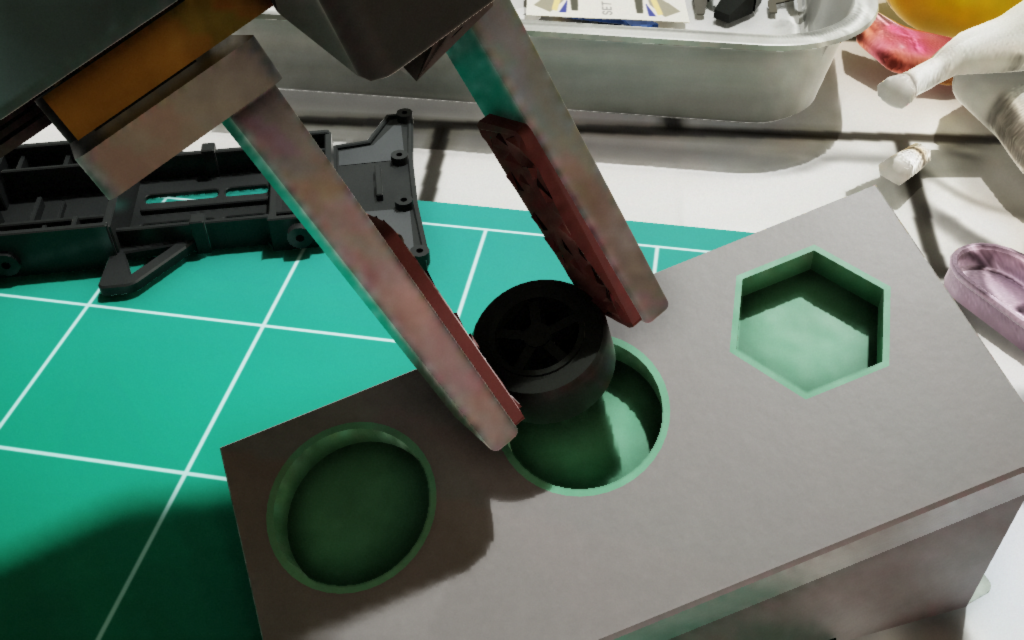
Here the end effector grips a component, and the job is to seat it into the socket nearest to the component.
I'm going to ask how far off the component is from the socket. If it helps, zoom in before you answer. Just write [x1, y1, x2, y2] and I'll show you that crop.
[370, 240, 760, 630]
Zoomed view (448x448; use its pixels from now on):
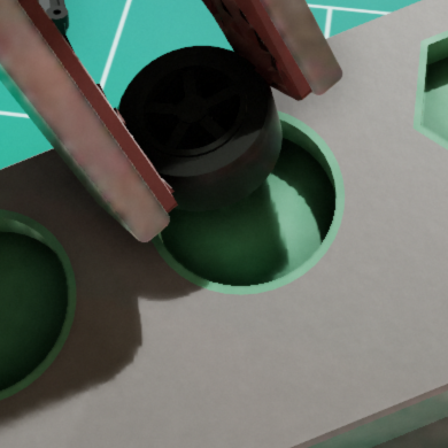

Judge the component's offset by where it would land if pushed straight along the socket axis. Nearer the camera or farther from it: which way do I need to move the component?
Nearer the camera.

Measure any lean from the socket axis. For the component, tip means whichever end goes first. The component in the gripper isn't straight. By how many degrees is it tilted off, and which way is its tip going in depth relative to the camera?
7°, tip toward the camera

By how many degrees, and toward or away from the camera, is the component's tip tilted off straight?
7 degrees, toward the camera.

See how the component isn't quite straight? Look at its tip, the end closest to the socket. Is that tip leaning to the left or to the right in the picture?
Right
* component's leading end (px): [206, 145]
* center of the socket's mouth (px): [242, 196]
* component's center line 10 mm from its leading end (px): [193, 112]
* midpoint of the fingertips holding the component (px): [216, 137]
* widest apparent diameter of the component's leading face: 154 px
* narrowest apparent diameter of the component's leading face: 130 px
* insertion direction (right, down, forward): [0.17, 0.45, 0.88]
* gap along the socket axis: 3.0 mm
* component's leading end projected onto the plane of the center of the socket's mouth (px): [208, 153]
